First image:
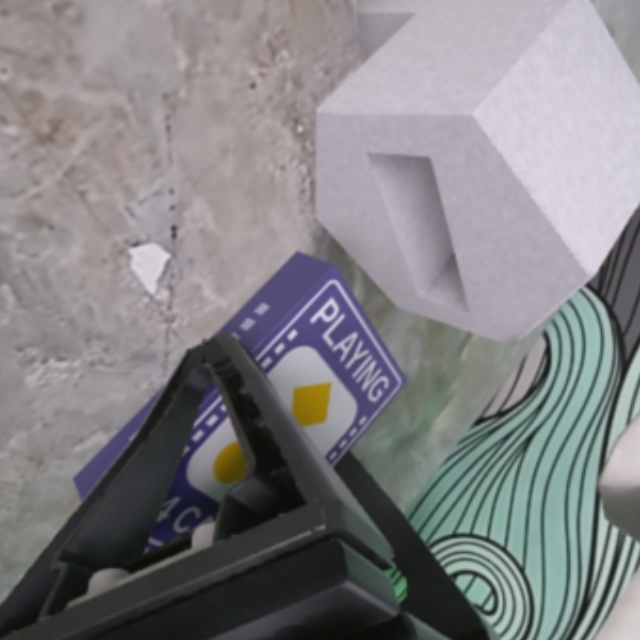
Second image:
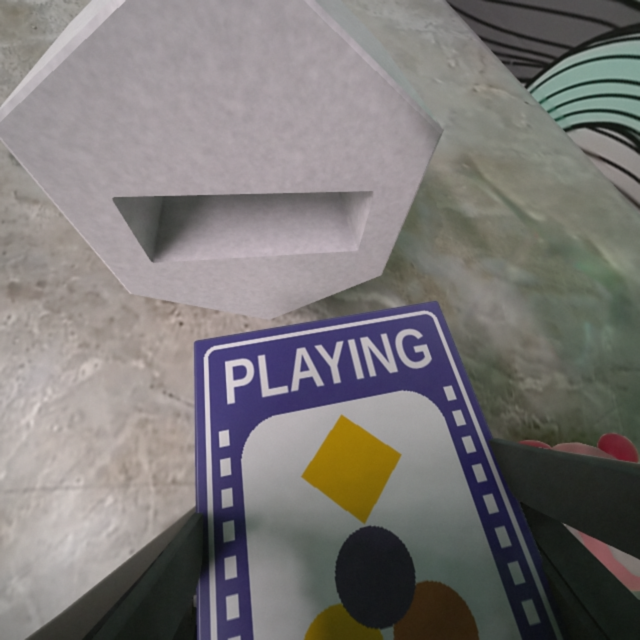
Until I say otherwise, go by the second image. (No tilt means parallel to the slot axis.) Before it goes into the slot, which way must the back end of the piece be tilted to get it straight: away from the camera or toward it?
The back end must be tilted 6° toward the camera.

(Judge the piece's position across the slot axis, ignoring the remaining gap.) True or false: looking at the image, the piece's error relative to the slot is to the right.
True

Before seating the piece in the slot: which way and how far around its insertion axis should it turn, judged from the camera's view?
clockwise 5°

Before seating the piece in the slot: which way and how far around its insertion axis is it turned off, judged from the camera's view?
counterclockwise 5°

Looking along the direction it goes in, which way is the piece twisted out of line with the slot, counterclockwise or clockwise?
It's twisted 5° counterclockwise out of line.

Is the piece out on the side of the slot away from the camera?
Yes

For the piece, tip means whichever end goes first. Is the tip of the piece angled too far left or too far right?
Too far left

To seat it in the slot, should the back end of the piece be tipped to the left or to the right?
left

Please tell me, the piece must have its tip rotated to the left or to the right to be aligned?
To the right.
